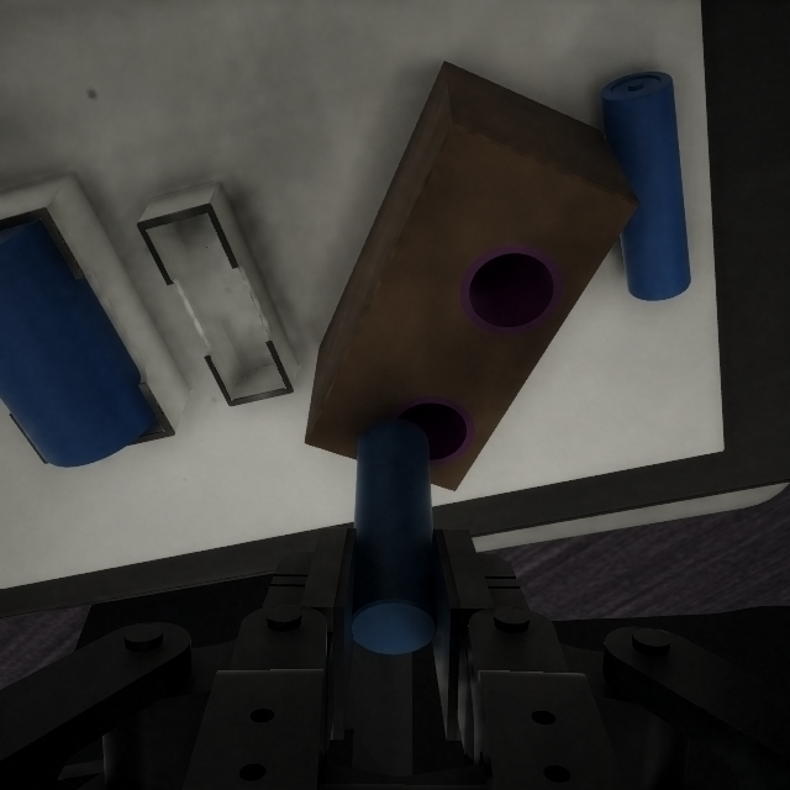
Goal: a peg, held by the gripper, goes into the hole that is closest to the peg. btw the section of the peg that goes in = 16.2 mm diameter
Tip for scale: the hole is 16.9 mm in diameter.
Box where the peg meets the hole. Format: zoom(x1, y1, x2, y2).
zoom(230, 390, 560, 720)
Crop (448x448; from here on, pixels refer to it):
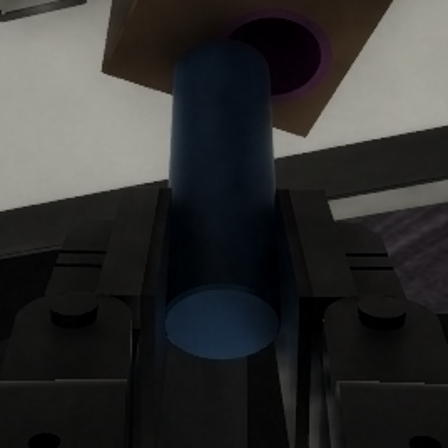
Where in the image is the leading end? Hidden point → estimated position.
[221, 73]
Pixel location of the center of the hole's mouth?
[270, 57]
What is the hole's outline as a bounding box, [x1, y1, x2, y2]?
[220, 17, 321, 95]
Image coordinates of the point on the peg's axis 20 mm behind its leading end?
[222, 159]
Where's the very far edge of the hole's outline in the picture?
[270, 95]
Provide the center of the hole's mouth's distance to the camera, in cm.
18.6 cm
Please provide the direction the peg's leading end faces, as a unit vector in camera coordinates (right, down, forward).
[-0.01, -0.61, 0.79]
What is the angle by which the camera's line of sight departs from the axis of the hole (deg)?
40°
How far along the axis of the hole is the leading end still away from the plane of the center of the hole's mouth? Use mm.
2.0 mm
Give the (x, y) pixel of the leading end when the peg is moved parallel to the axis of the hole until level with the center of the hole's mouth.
[221, 65]
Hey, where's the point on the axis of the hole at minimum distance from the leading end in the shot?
[271, 65]
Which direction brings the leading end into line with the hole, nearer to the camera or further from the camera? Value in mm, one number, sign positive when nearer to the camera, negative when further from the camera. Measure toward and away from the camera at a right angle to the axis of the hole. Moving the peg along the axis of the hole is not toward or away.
+1.7
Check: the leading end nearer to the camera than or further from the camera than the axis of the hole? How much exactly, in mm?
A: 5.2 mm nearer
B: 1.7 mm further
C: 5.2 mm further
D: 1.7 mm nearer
B
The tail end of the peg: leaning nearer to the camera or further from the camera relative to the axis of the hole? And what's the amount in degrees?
Further, 1°
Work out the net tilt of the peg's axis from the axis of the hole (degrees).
1°
